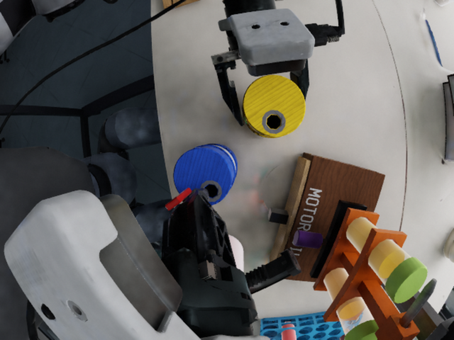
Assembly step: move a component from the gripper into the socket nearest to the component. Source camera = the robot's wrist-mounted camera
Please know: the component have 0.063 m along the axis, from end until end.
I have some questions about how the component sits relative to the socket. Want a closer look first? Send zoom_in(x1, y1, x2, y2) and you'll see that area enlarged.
zoom_in(150, 130, 250, 230)
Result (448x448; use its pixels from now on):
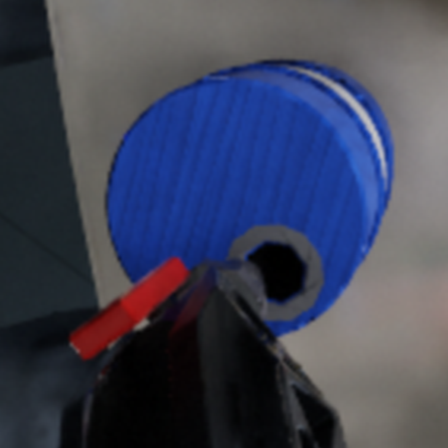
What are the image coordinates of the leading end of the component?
(242, 280)
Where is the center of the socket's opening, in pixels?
(273, 273)
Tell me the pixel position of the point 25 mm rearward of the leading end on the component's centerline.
(211, 315)
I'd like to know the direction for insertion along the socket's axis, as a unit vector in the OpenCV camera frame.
[0.12, -0.17, 0.98]
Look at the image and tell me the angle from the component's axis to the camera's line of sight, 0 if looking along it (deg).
21.5
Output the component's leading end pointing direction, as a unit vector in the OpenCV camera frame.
[0.13, -0.17, 0.98]
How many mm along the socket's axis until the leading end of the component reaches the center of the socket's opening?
1.0 mm
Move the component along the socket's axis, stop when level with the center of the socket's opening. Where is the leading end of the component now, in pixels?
(243, 279)
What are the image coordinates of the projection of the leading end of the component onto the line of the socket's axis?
(272, 274)
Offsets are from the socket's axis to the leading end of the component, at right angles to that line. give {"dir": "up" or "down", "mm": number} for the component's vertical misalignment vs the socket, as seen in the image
{"dir": "down", "mm": 1.6}
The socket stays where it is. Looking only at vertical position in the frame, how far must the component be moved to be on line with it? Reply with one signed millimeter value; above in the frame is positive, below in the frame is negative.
+1.6 mm
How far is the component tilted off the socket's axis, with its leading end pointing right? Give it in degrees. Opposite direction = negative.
0.7
